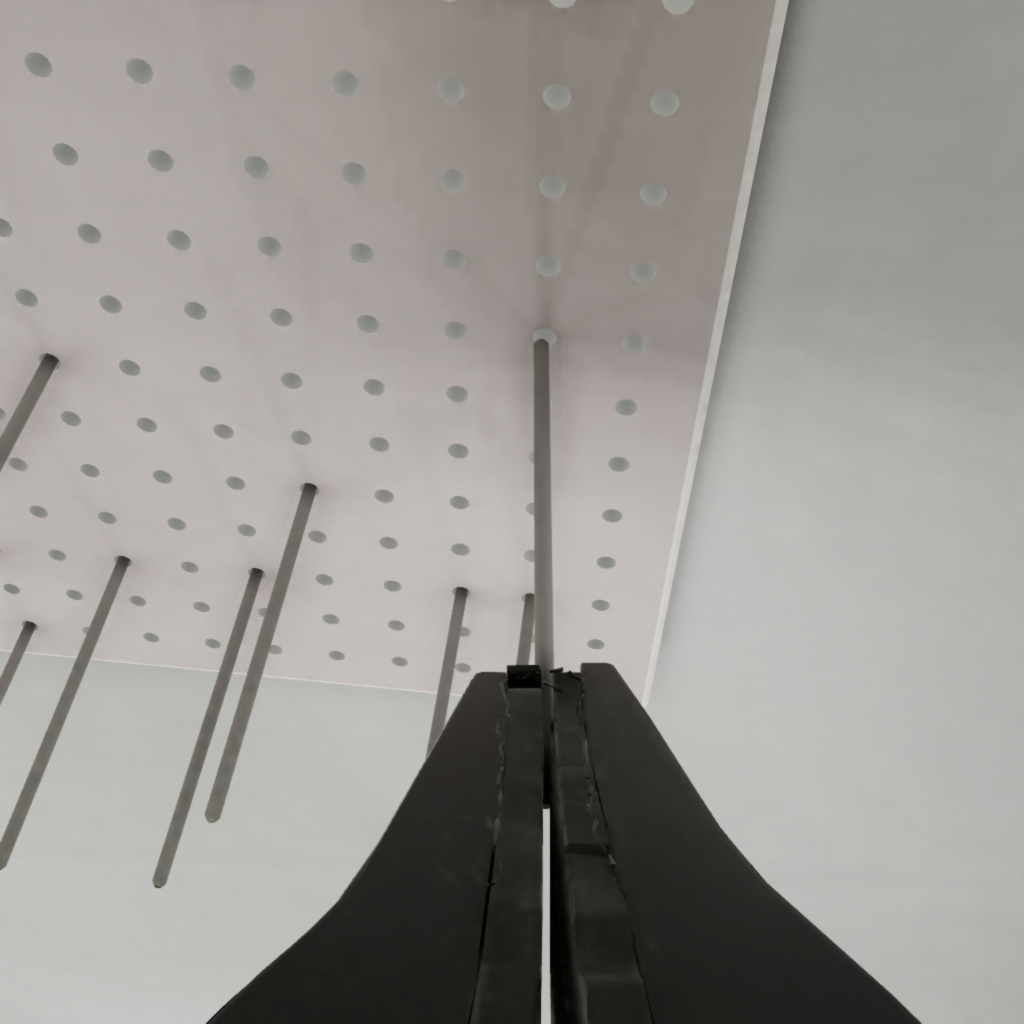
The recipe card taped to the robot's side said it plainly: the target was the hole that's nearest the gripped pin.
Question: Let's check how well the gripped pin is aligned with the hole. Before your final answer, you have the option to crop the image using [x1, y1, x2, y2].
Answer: [400, 310, 670, 580]
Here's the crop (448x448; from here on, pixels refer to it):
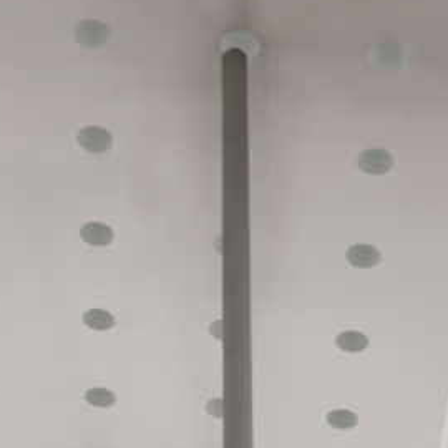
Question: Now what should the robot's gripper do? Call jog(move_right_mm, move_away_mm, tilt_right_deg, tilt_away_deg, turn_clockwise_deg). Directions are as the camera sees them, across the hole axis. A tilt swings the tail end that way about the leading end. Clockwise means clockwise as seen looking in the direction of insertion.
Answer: jog(0.3, 0.0, -6, 0, 0)
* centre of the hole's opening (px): (239, 45)
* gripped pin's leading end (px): (234, 52)
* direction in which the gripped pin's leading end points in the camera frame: [0.01, -0.77, 0.64]
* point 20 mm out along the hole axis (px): (207, 265)
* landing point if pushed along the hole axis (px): (235, 44)
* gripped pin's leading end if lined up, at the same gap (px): (238, 53)
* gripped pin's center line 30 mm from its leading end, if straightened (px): (182, 404)
